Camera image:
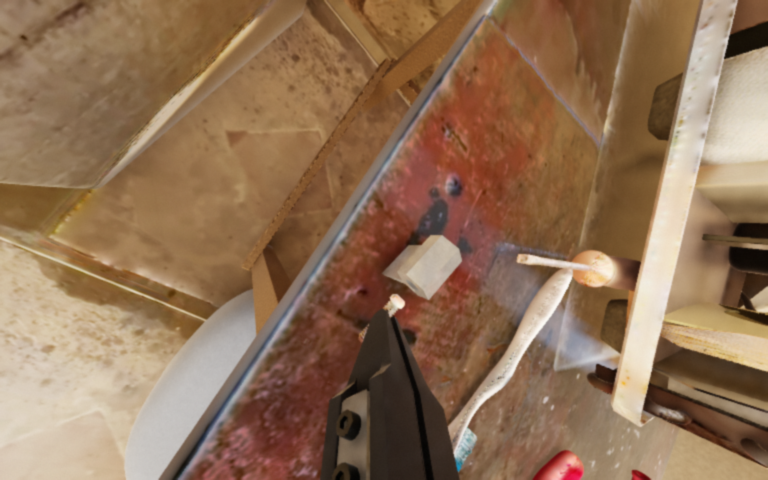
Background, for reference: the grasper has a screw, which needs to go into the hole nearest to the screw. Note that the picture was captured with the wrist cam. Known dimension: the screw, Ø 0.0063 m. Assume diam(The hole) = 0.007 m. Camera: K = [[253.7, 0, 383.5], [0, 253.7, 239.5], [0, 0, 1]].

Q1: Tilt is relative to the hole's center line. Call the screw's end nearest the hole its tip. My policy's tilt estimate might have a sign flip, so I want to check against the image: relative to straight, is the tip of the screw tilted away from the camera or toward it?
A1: The tip is tilted toward the camera.
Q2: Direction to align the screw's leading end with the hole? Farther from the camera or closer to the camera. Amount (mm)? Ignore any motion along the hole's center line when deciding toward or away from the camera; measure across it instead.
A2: Farther, 2.5 mm
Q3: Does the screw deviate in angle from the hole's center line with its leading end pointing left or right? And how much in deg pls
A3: 0 degrees
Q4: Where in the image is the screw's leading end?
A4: (400, 297)
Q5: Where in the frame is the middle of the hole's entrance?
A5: (412, 285)
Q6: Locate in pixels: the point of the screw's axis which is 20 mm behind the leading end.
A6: (367, 334)
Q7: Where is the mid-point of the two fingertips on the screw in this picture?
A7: (386, 308)
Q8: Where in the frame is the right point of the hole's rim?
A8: (418, 291)
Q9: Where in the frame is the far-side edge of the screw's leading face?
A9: (401, 296)
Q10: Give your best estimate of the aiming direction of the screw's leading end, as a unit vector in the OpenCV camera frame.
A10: [0.67, -0.75, -0.01]
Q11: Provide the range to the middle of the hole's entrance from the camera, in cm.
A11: 10.9 cm
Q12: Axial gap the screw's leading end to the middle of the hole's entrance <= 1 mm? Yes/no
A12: No
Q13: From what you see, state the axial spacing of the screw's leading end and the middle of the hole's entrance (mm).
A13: 7.4 mm
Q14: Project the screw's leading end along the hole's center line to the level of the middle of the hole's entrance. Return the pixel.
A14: (412, 284)
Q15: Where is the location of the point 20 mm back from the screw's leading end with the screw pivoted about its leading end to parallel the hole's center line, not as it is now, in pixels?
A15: (365, 336)
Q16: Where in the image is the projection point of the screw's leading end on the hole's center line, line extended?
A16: (400, 298)
